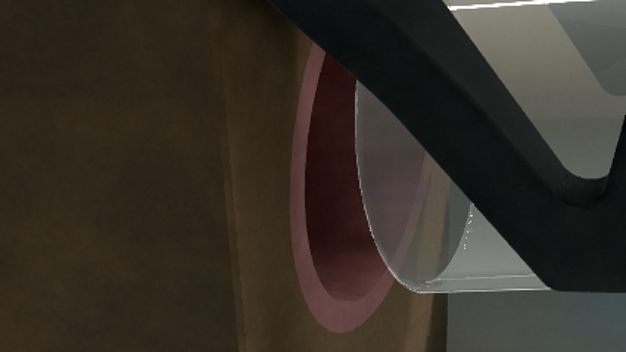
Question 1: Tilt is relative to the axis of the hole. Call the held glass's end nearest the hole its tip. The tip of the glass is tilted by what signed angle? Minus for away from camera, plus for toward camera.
-4°

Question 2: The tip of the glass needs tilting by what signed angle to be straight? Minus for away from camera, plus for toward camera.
+4°

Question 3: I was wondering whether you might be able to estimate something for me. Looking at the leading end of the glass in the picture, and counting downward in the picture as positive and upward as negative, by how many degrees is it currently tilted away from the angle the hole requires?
+9°

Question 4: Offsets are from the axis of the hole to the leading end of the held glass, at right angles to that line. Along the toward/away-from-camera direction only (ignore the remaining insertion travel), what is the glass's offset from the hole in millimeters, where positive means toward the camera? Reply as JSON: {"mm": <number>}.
{"mm": -4.3}

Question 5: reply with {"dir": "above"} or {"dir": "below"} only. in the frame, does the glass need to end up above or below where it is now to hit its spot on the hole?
{"dir": "below"}

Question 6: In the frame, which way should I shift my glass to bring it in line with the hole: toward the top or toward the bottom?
bottom
